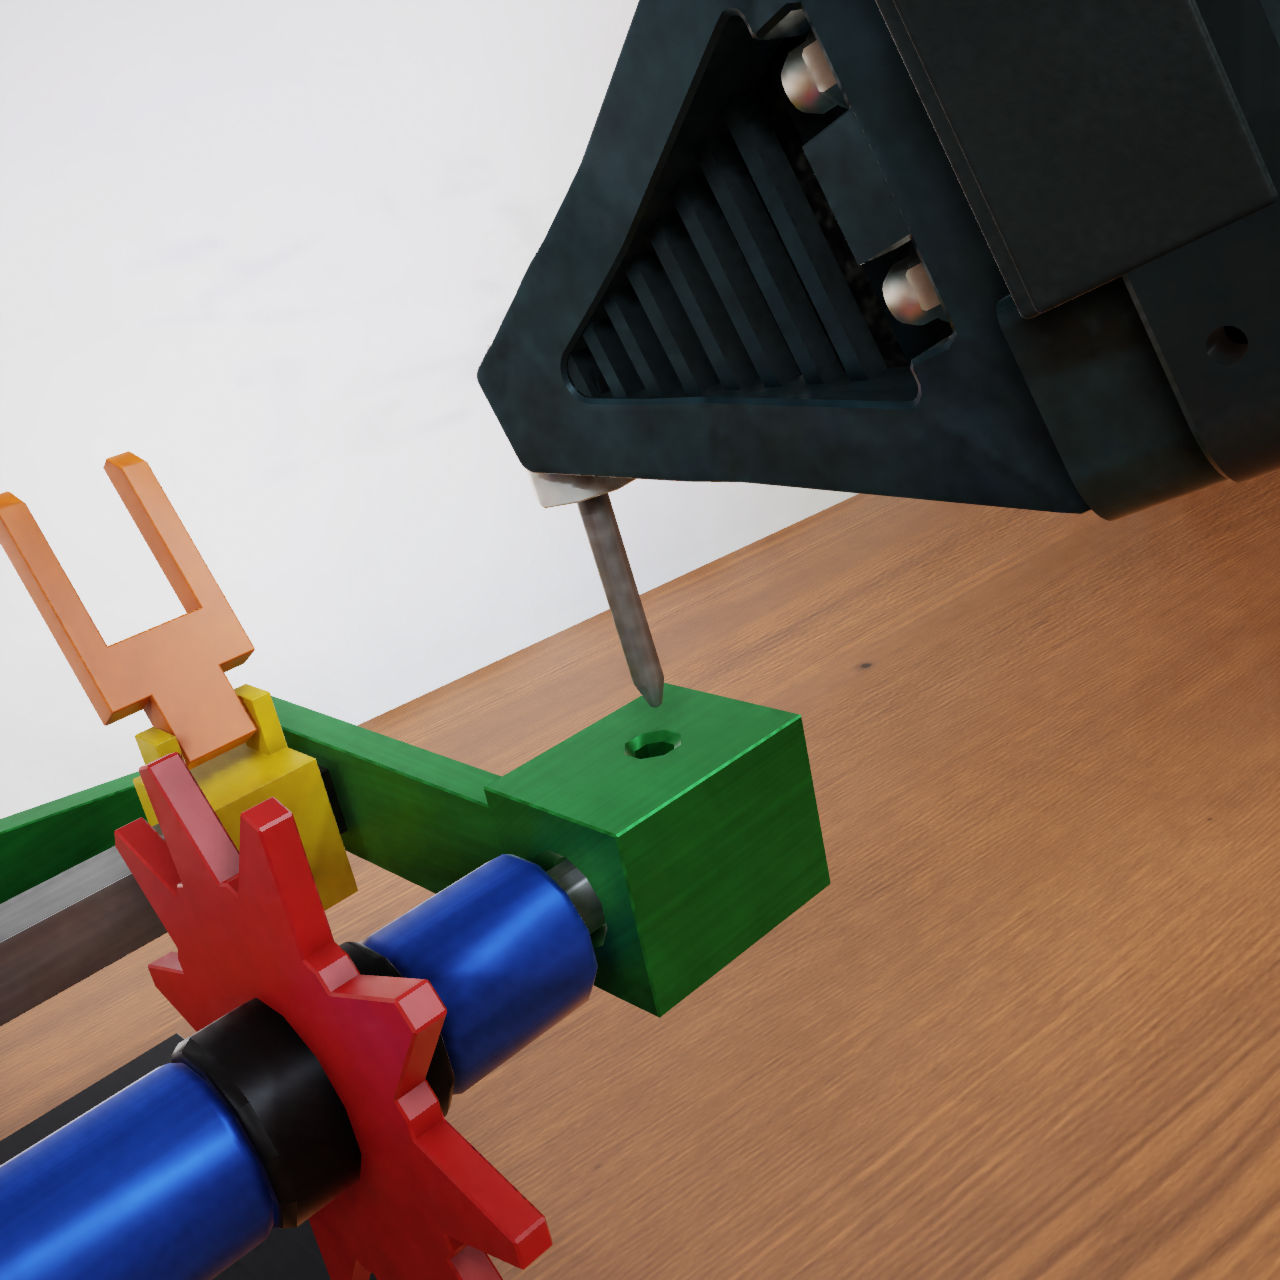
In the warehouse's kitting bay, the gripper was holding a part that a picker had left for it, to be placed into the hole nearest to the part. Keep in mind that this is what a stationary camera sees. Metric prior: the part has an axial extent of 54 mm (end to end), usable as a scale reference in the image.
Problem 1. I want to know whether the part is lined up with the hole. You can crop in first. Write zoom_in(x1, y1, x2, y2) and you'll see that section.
zoom_in(490, 530, 800, 840)
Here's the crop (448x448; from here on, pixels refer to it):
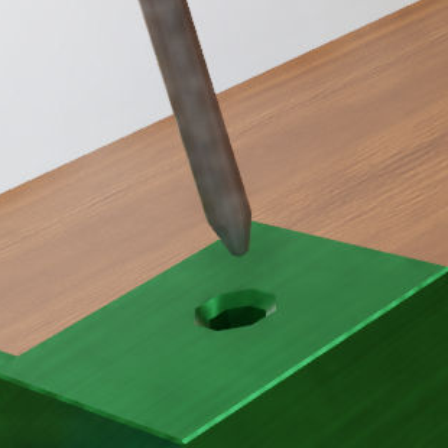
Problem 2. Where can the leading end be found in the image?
(240, 254)
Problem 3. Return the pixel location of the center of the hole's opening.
(235, 309)
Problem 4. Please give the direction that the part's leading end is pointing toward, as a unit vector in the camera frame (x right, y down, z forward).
[0.28, 0.92, 0.28]
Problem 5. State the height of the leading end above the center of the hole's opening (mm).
4.5
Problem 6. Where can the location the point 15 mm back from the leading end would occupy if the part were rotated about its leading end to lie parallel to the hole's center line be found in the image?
(209, 112)
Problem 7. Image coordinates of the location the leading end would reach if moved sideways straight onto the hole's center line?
(226, 267)
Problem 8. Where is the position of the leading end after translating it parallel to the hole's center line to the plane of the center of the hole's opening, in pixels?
(249, 295)
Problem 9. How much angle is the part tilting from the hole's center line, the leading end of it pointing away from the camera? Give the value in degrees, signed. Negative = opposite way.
-5
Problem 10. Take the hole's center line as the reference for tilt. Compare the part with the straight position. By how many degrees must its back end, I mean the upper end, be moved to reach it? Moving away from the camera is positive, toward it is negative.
-5°
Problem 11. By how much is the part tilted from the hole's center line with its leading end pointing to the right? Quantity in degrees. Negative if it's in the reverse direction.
5
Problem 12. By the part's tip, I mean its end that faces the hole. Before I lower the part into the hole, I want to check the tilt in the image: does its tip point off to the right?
Yes
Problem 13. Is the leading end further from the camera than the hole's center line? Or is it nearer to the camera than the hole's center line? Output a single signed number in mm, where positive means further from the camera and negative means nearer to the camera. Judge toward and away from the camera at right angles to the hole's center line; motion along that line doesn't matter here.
2.4
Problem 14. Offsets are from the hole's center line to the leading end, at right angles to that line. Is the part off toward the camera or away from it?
away
